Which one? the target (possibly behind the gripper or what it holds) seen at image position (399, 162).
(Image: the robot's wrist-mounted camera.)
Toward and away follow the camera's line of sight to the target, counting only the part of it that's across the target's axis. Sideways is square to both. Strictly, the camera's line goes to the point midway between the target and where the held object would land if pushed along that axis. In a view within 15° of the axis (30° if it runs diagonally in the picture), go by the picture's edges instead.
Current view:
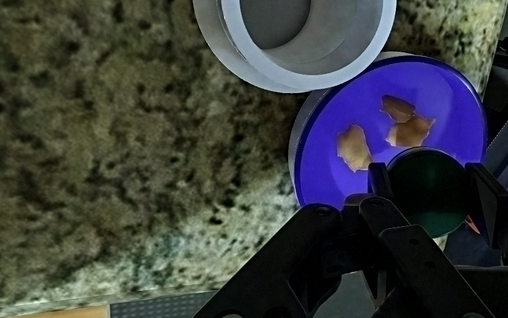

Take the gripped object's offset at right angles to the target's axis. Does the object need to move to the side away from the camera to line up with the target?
Yes

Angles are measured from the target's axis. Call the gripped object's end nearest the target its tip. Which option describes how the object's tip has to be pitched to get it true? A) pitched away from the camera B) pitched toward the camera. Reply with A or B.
B

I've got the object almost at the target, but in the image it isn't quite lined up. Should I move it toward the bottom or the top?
top
